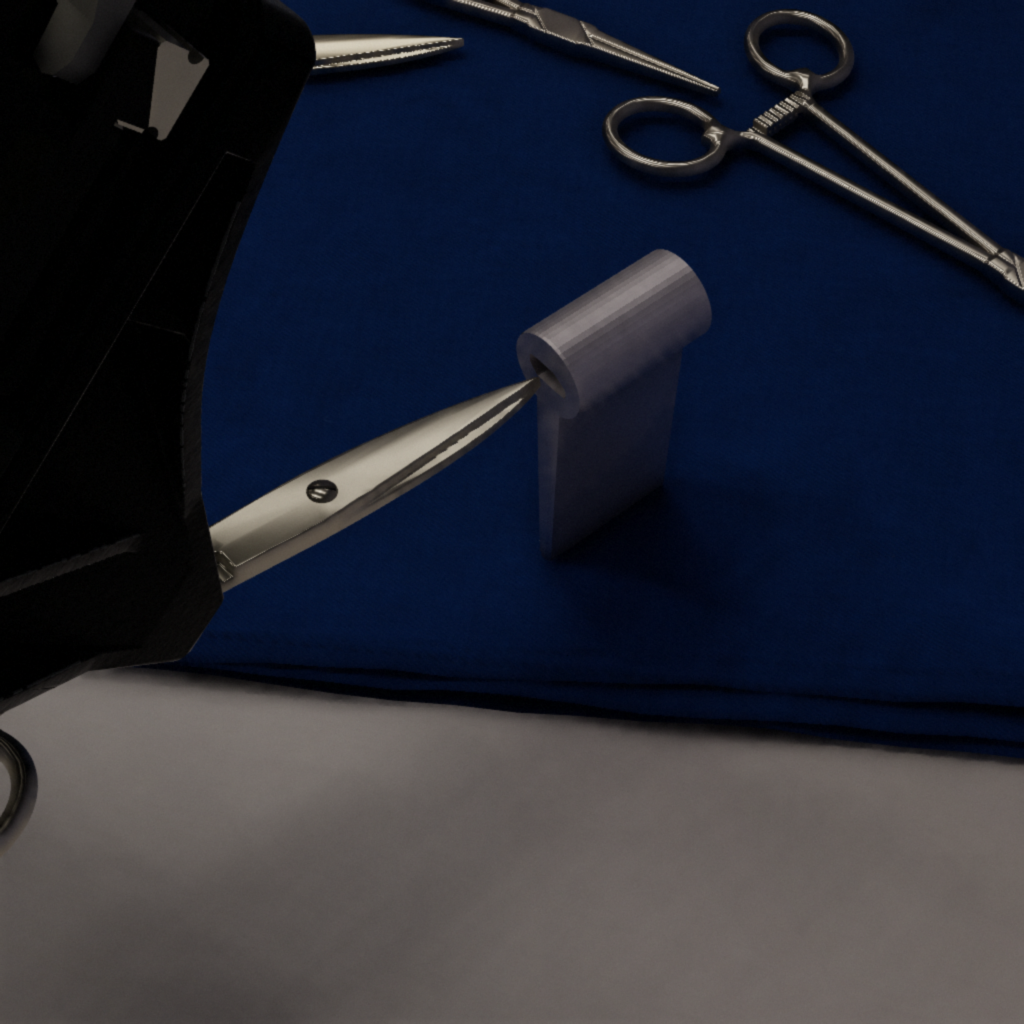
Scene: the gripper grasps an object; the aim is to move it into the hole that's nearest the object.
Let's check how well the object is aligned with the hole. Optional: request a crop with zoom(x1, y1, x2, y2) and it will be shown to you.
zoom(410, 310, 620, 520)
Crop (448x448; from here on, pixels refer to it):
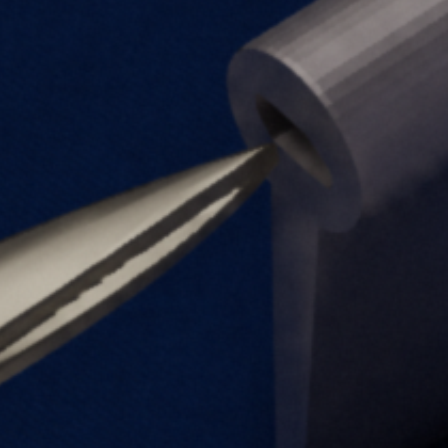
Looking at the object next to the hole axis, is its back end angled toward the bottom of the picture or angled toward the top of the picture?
up
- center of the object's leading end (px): (277, 152)
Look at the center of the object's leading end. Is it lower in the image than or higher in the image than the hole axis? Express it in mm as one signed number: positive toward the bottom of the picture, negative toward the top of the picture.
0.0
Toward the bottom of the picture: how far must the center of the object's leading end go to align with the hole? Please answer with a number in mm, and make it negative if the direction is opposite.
0.0
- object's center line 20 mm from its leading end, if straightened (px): (87, 273)
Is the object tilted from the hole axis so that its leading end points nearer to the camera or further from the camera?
further
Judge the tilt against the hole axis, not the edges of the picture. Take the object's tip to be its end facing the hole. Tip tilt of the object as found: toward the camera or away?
As found, the tip is tilted 5° away from the camera.
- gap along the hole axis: 1.7 mm
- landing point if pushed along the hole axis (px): (293, 141)
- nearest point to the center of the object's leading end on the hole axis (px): (277, 151)
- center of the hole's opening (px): (293, 141)
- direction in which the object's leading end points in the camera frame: [0.77, -0.45, 0.45]
